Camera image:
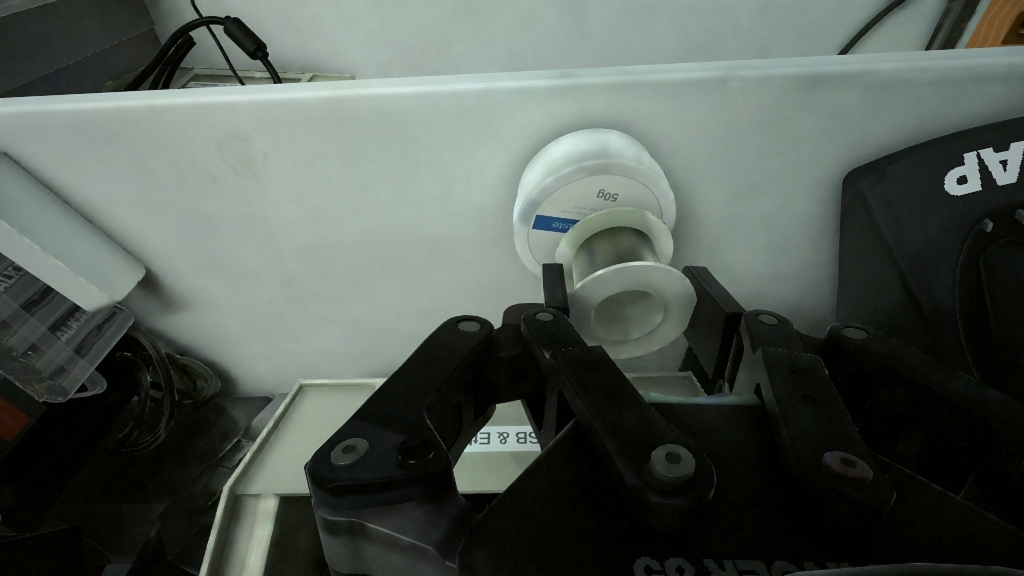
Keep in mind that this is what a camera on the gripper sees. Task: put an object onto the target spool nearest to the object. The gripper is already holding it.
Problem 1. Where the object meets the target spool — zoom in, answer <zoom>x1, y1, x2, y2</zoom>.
<zoom>490, 120, 790, 420</zoom>
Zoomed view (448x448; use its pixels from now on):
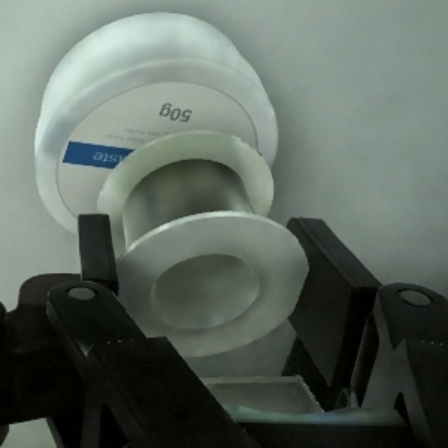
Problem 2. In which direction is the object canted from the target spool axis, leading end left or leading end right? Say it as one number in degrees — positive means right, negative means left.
1
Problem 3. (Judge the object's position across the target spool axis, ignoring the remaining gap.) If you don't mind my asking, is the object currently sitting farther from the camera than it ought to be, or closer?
farther
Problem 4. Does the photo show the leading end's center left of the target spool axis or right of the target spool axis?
right
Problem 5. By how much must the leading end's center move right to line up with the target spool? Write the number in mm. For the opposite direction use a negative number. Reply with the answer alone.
-5
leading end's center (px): x=182, y=203
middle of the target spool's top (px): x=154, y=167
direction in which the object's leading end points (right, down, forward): [0.02, -0.67, 0.74]
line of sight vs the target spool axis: 36 deg
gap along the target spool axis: 2 mm
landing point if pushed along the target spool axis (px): x=181, y=198
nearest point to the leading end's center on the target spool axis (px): x=155, y=172
